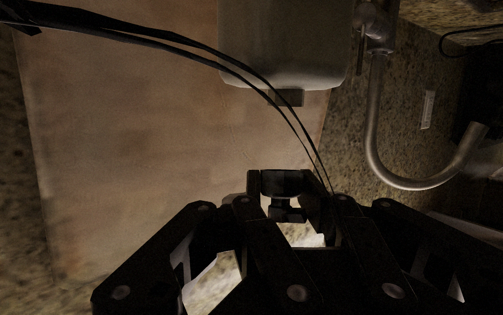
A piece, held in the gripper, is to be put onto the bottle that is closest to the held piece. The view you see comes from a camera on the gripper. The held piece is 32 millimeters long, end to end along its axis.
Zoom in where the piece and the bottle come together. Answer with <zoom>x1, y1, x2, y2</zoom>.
<zoom>210, 90, 380, 260</zoom>
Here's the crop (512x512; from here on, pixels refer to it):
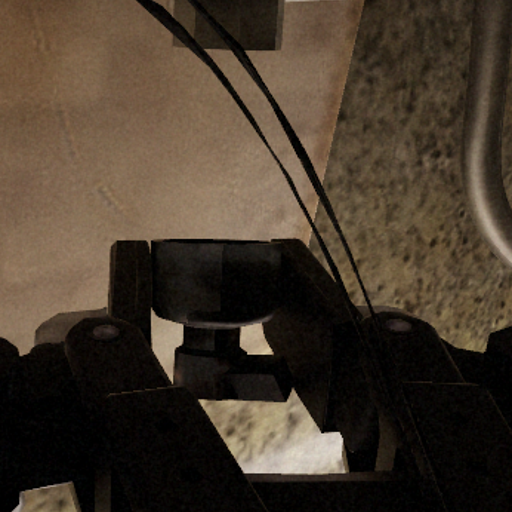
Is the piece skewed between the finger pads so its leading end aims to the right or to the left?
right
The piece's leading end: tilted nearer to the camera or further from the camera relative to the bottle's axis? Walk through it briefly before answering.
Leading end at (215, 238)
30 mm back along its center line: (208, 390)
If it were straight, that would be at (207, 380)
The difference has a component of 12.5 px nearer to the camera
At about 2.15 px/mm, that's 12.5 / 2.15 = 5.8 mm
Its tail end leans asin(5.8 / 30) = 11° that way, so its leading end points further from the camera
Final answer: further
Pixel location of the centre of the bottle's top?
(226, 48)
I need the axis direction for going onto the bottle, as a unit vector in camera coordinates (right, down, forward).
[0.03, -0.97, -0.22]
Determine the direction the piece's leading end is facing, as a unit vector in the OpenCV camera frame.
[0.04, -1.00, -0.03]
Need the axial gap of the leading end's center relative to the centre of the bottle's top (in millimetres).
37.0
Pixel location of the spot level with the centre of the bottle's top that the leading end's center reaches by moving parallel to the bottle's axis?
(226, 47)
